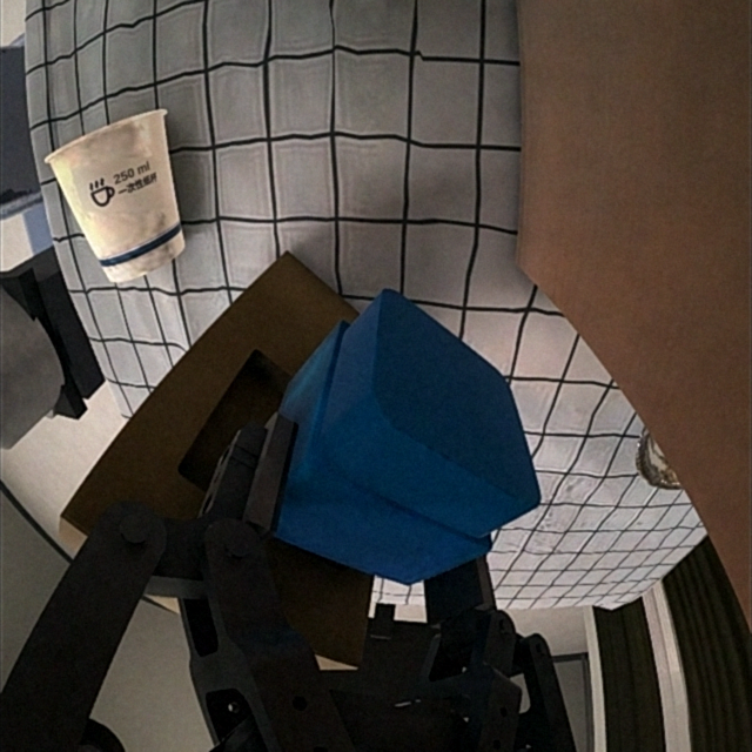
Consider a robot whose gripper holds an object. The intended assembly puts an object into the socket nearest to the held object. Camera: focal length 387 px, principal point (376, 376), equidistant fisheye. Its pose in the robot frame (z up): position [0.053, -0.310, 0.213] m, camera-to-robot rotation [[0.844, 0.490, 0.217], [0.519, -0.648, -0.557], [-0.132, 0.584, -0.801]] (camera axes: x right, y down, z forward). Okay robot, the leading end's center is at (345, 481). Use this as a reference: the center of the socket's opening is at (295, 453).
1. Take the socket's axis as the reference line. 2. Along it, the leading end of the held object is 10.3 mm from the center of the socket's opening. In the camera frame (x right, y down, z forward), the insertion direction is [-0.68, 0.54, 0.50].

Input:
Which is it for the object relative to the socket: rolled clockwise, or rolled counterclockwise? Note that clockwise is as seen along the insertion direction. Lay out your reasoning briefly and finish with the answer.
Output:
Across its leading end, its midline runs from (267, 440) to (411, 513)
Matched to the socket, that would run from (269, 435) to (411, 518)
So it's rolled about 4° counterclockwise
Answer: counterclockwise
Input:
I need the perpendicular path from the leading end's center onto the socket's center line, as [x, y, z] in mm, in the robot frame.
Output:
[-17.3, 3.5, -6.4]
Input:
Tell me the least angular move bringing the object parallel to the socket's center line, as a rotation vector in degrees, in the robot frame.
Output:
[1, 0, -5]
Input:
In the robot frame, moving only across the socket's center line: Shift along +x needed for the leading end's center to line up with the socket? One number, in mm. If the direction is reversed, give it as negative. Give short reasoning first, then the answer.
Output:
Move down in the image ≈ -18.5 mm, along [0.85, -0.17, 0.50]
Move farther from the camera ≈ -3.2 mm, along [0.49, -0.10, -0.87]
x: -18.5 × 0.85 + -3.2 × 0.49 = -17.3 mm
Answer: -17.3
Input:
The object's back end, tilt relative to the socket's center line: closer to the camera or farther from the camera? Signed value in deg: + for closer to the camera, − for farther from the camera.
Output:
2
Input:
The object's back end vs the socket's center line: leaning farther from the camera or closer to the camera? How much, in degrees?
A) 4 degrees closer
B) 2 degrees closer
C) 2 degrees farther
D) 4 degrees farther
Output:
B
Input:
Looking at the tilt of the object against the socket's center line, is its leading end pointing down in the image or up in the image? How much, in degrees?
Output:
down, 5 degrees
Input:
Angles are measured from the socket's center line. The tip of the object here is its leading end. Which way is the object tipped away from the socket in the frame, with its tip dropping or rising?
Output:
dropping
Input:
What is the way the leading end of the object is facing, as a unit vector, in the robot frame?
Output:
[-0.11, -0.99, 0.02]
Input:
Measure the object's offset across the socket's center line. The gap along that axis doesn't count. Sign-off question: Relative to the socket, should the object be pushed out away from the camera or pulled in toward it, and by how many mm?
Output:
In toward the camera, 3.2 mm
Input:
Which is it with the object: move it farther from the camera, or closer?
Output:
Move it closer to the camera, 3.2 mm.
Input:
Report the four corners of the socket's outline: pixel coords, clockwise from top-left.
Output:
(255, 347), (374, 440), (348, 574), (175, 471)
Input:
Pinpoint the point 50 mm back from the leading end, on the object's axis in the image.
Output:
(445, 403)
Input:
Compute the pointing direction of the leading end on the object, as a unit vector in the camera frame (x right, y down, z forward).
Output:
[-0.61, 0.60, 0.51]
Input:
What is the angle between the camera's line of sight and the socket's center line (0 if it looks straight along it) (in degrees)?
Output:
43 degrees
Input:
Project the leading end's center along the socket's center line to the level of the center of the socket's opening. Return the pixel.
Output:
(328, 491)
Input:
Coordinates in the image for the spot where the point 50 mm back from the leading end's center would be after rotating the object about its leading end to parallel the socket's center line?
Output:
(455, 414)
